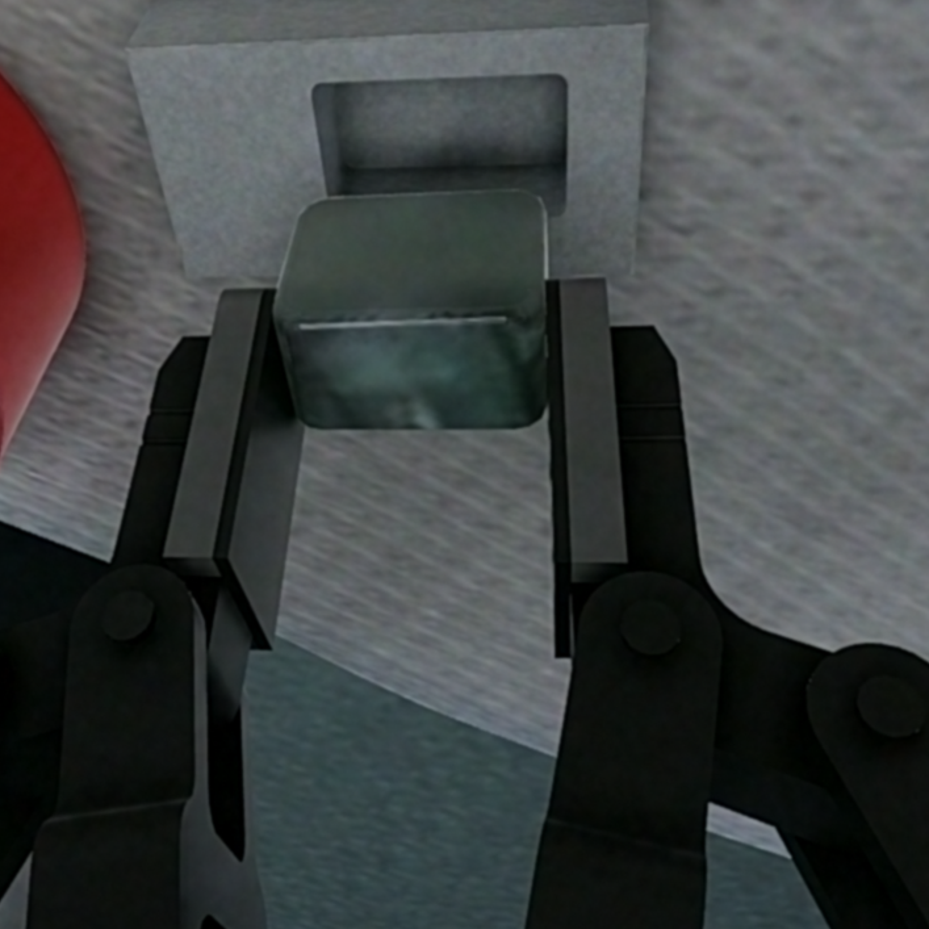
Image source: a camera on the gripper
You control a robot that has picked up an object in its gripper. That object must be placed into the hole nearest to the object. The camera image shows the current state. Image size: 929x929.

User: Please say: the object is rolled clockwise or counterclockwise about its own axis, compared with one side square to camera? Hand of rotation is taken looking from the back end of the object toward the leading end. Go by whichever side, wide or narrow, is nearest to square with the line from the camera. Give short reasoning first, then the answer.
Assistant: Across its leading end, its midline runs from (319, 251) to (539, 244)
Square to the camera, that would run from (318, 233) to (537, 262)
So it's rolled about 12° counterclockwise
Answer: Counterclockwise
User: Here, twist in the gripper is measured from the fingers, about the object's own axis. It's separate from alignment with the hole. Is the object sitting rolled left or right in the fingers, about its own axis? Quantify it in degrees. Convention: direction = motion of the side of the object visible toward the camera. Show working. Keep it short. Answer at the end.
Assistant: Across its leading end, its midline runs from (319, 251) to (539, 244)
Square in the fingers, that would run from (319, 250) to (539, 245)
So it's rolled about 1° left
Answer: Left, 1°
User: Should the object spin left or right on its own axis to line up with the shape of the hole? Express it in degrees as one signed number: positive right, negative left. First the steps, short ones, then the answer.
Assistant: Across its leading end, its midline runs from (319, 251) to (539, 244)
Matched to the hole, that would run from (319, 249) to (539, 245)
So it's rolled about 1° left
Answer: +1
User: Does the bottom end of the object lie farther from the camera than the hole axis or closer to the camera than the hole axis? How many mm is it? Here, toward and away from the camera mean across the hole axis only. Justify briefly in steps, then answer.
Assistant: Leading end at (427, 247), hole at (441, 151)
Gap along the axis ≈ 26.6 mm
Pushed straight in, it lands at (444, 139)
Its miss has a component of 12.8 px closer to the camera
Scale that way ≈ 5.86 px/mm
Offset = 12.8 / 5.86 = 2.2 mm
Answer: Closer, 2.2 mm
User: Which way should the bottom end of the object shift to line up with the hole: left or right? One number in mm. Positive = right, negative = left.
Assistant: -0.2
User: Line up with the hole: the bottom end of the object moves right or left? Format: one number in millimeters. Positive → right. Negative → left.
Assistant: -0.2
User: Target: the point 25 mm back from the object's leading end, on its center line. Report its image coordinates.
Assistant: (408, 378)
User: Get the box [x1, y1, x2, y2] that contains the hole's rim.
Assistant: [309, 72, 568, 220]
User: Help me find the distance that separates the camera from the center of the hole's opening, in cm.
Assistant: 17.2 cm
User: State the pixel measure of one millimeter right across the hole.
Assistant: 6.7
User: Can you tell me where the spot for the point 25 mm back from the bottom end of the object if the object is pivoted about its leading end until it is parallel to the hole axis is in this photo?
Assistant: (406, 378)
